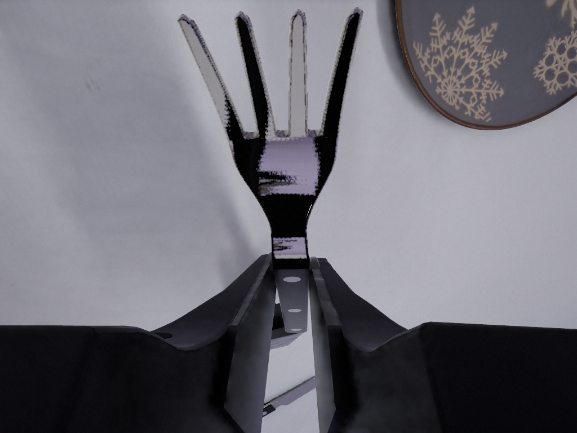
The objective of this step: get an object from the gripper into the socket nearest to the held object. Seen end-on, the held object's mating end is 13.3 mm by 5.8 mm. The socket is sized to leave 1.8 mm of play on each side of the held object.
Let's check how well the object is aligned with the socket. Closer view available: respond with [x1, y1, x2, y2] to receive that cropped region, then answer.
[230, 280, 340, 390]
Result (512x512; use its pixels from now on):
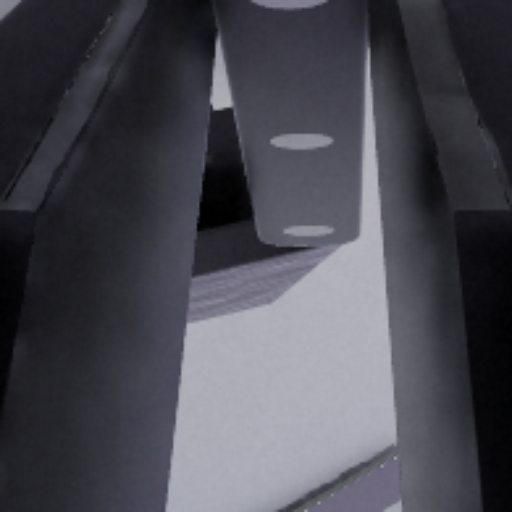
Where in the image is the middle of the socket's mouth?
[232, 186]
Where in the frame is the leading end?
[309, 226]
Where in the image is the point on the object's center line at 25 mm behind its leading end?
[306, 184]
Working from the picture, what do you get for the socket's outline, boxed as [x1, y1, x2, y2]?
[162, 138, 301, 236]
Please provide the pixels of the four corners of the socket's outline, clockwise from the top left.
[162, 165], [283, 138], [301, 207], [178, 236]
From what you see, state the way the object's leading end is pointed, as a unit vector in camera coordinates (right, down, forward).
[0.03, 0.46, 0.89]
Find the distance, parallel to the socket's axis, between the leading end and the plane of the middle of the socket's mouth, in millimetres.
Hard to tell when looking along the axis: roughly 0 to 21 mm. A look from the side would help.
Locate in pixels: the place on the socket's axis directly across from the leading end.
[235, 182]
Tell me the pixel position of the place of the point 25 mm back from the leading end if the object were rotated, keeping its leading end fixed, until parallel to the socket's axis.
[351, 187]
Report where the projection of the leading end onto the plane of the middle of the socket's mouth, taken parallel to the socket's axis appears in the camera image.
[305, 230]
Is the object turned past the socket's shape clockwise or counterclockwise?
clockwise
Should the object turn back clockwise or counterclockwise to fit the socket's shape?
counterclockwise
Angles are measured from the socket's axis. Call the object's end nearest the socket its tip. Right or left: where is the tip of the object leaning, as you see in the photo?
right
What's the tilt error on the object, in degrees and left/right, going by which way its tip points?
12° right
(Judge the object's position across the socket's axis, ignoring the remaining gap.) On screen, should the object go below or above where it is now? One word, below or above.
above
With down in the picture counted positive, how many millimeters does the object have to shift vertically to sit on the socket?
-5.4 mm
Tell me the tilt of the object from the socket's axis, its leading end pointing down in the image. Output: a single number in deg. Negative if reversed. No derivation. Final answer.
0
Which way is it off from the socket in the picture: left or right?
Right
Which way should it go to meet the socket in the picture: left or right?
Left
